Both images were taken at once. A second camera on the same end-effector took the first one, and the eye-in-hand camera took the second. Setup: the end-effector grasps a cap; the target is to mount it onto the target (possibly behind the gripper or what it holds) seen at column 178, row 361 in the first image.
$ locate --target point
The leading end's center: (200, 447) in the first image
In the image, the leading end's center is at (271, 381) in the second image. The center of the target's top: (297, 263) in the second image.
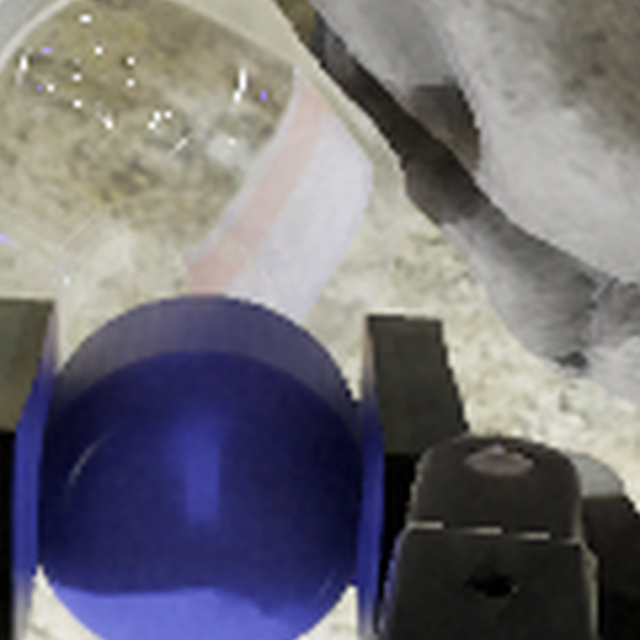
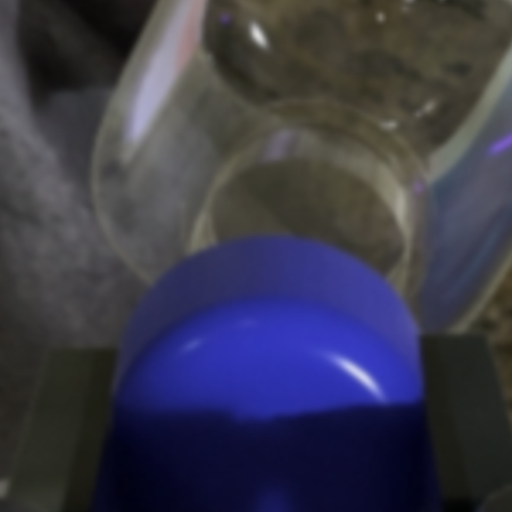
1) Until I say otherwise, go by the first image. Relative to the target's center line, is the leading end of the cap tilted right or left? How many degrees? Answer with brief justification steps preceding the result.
Leading end at (200, 447)
20 mm back along its center line: (198, 532)
If it were straight, that would be at (217, 533)
The difference has a component of 18.3 px left
At about 11.61 px/mm, that's 18.3 / 11.61 = 1.6 mm
Its back end leans asin(1.6 / 20) = 5° that way, so its leading end points right
Answer: right, 5 degrees
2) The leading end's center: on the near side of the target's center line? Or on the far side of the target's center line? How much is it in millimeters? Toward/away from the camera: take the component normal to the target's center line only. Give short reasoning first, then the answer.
The first image: leading end at (200, 447), target at (178, 361)
The second image: leading end at (271, 381), target at (297, 263)
Let g be the gap along the axis, d the offset away from the first image's camera, and s the offset to the right in the first image
s ≈ 0.6 mm
In the first image it looks 8.6 mm out along the axis: 0.33 g + 0.94 d = 8.6
In the second image it looks 12.1 mm out along the axis: 0.35 g - 0.84 d + 0.42 s = 12.1
Solving: g = 30.3 mm, d = -1.5 mm
Answer: near side, 1.5 mm
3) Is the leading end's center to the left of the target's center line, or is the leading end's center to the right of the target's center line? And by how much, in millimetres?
right, 0.6 mm
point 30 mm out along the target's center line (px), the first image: (196, 462)
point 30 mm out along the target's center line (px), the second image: (273, 364)
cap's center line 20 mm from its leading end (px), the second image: (268, 470)
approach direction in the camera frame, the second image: [0.12, -0.34, 0.93]
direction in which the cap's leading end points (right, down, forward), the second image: [0.04, -0.34, 0.94]
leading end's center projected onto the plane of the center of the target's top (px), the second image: (295, 277)
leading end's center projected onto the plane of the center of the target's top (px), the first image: (180, 347)
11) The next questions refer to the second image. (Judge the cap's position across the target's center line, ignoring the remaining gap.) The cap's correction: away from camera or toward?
Toward the camera.
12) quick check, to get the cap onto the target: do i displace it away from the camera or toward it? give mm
toward the camera, 1.7 mm
